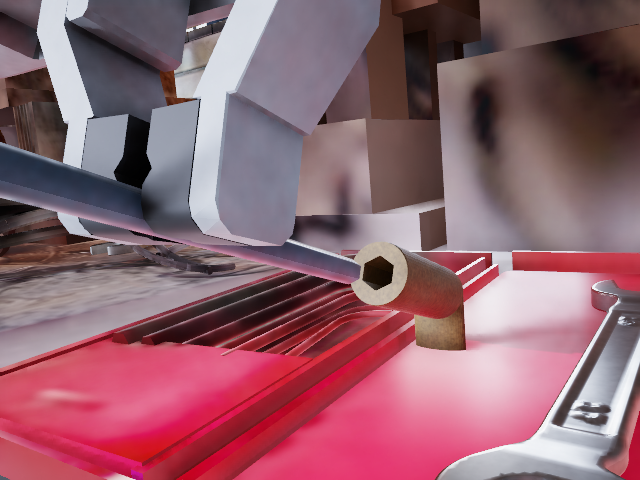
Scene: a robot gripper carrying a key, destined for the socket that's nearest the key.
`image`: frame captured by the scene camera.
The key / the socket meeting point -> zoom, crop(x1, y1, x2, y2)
crop(260, 210, 410, 360)
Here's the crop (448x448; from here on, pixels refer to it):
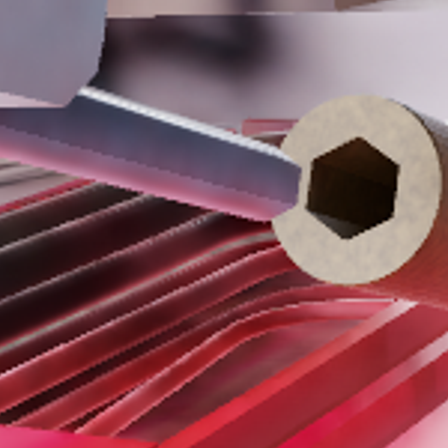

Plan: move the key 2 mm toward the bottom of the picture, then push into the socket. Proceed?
Not yet. That move goes the wrong way. Shift the key 2 mm toward the top of the picture. Then slide it straight in.
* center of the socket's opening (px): (351, 188)
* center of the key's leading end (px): (270, 184)
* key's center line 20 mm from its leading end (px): (138, 146)
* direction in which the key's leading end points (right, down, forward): [0.52, 0.19, 0.84]

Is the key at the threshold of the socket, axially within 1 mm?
no
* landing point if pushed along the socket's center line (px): (347, 207)
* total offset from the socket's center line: 2 mm
